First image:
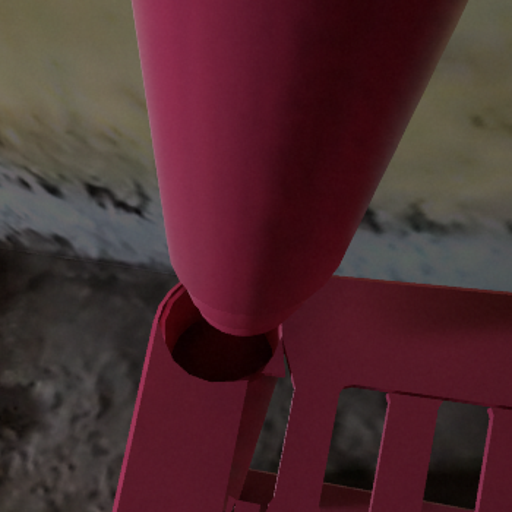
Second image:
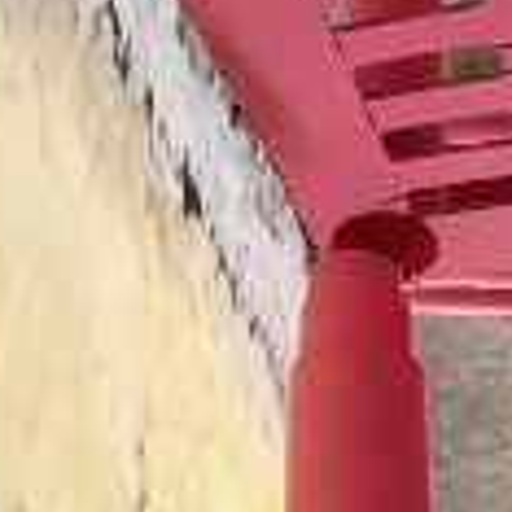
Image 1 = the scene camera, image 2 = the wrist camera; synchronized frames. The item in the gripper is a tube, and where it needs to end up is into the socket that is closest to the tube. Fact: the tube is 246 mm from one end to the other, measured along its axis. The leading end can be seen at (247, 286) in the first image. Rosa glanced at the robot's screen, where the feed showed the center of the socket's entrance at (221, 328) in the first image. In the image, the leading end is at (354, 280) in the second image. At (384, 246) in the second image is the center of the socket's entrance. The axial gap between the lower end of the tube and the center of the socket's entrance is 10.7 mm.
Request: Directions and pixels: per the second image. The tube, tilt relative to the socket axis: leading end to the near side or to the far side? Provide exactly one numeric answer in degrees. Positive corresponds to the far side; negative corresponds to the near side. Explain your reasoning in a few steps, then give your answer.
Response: If it were straight, the tube would be seen about 50° from end-on
It's seen about 48° from end-on
Its tail end leans 50 - 48 = 2° to the near side, so its leading end points to the far side
=> 2
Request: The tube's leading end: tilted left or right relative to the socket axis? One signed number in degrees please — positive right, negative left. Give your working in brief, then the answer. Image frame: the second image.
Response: Leading end at (354, 280)
50 mm back along its center line: (358, 503)
If it were straight, that would be at (341, 507)
The difference has a component of 17.1 px right
At about 6.01 px/mm, that's 17.1 / 6.01 = 2.8 mm
Its tail end leans asin(2.8 / 50) = 3° that way, so its leading end points left
=> -3
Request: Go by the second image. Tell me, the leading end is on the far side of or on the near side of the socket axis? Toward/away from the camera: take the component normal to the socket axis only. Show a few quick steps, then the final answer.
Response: The second image: leading end at (354, 280), socket at (384, 246)
The first image: leading end at (247, 286), socket at (221, 328)
Let g be the gap along the axis, d the offset away from the second image's camera, and s the offset to the right in the second image
s ≈ -5.4 mm
In the second image it looks 6.8 mm out along the axis: 0.74 g + 0.67 d + 0.01 s = 6.8
In the first image it looks 4.0 mm across the axis (right is positive): -0.89 d - 0.46 s = 4.0
Solving: g = 10.8 mm, d = -1.7 mm
=> near side
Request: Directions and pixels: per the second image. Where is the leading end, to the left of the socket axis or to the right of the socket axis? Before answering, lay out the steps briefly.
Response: Leading end at (354, 280), socket at (384, 246)
Gap along the axis ≈ 10.7 mm
Pushed straight in, it lands at (356, 240)
Its miss has a component of 28.1 px left
Scale that way ≈ 5.18 px/mm
Offset = 28.1 / 5.18 = 5.4 mm
=> left
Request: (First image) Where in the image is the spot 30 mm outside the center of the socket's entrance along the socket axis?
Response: (224, 264)
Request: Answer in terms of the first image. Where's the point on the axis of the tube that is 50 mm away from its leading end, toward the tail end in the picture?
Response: (268, 145)
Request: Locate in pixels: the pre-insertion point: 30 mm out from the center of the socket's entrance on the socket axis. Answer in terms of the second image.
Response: (379, 367)
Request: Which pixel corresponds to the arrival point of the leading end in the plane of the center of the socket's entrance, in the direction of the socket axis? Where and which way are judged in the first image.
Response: (244, 308)
